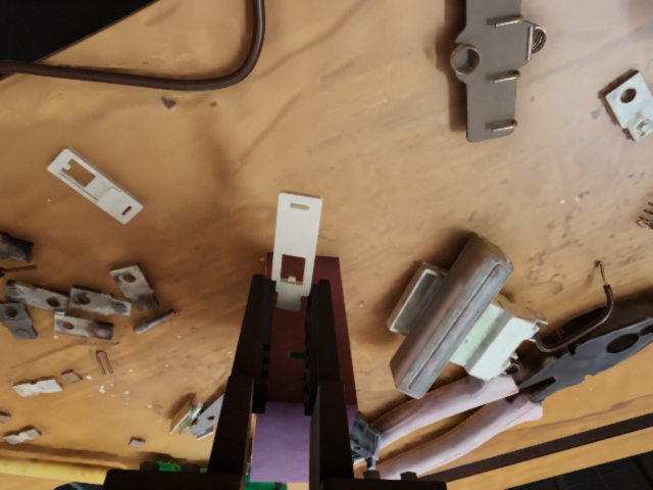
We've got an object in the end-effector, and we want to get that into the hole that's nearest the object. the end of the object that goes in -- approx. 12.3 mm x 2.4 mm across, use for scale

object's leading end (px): (288, 307)
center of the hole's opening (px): (308, 356)
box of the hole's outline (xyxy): [289, 351, 328, 360]
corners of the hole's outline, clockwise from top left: (289, 351), (327, 353), (328, 360), (289, 358)
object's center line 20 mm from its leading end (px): (294, 253)
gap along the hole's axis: 18.1 mm
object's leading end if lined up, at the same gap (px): (315, 318)
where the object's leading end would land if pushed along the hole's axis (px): (283, 345)
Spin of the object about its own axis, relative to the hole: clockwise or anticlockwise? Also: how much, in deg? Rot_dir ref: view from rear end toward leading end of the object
11° clockwise
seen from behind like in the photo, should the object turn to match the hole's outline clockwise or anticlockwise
anticlockwise
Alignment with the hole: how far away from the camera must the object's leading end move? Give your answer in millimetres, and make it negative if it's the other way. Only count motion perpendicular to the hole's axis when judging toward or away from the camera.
-2.8
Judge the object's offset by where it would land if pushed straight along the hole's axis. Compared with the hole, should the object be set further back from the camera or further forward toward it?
Further forward
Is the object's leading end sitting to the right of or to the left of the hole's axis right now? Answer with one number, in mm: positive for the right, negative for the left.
-9.1
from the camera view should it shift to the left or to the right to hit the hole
to the right
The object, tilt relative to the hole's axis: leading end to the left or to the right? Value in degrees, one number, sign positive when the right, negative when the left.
2
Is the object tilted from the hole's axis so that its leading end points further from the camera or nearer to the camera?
nearer
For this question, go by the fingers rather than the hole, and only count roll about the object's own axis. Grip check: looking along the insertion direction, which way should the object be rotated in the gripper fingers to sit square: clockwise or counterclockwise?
Counterclockwise
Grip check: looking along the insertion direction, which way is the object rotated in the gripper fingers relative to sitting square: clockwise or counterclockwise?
Clockwise
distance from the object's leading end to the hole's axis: 9.5 mm
